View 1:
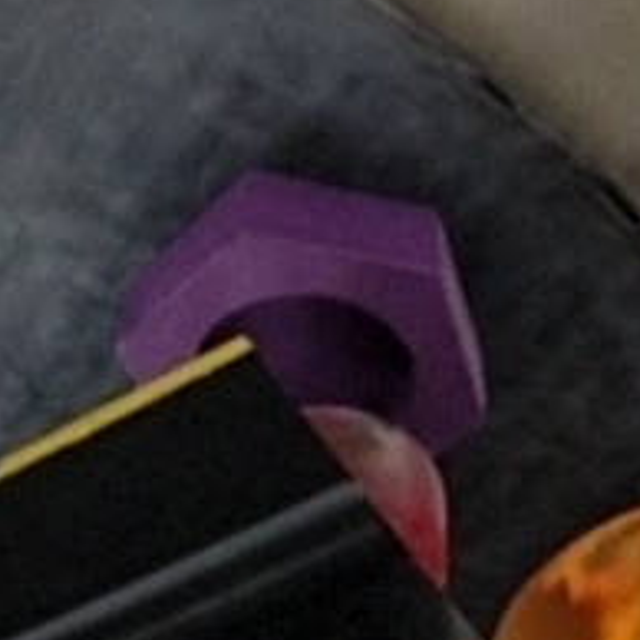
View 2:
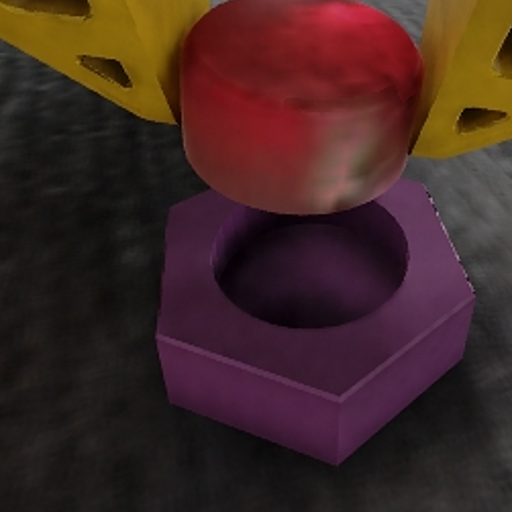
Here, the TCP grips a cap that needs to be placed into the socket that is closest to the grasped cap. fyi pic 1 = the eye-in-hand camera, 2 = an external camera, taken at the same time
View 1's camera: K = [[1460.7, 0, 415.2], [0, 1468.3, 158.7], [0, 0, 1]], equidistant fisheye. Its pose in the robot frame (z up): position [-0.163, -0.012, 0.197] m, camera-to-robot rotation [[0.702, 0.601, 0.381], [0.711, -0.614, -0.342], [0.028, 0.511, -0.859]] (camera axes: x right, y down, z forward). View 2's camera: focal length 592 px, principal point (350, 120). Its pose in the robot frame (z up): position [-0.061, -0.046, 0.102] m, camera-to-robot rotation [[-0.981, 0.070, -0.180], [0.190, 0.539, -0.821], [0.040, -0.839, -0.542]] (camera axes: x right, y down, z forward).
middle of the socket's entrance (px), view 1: (303, 385)
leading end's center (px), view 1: (325, 497)
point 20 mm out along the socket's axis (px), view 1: (299, 476)
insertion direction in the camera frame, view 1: [-0.03, -0.51, 0.86]
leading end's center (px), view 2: (298, 140)
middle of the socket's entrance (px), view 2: (311, 246)
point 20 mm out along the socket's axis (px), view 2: (311, 153)
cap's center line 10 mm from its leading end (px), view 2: (303, 83)
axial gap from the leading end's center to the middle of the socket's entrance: 24.7 mm
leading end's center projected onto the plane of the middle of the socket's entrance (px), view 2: (299, 260)
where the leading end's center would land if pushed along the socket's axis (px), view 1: (328, 383)
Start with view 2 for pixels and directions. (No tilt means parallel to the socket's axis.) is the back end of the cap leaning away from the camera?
no
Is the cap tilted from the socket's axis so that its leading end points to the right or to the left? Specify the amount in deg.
5° left
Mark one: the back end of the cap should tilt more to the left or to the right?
left
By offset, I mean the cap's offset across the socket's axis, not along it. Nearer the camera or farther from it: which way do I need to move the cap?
Farther from it.
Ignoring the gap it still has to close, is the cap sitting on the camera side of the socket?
Yes
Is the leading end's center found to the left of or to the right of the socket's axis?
left
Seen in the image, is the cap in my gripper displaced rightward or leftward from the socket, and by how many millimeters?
Leftward, 2.0 mm
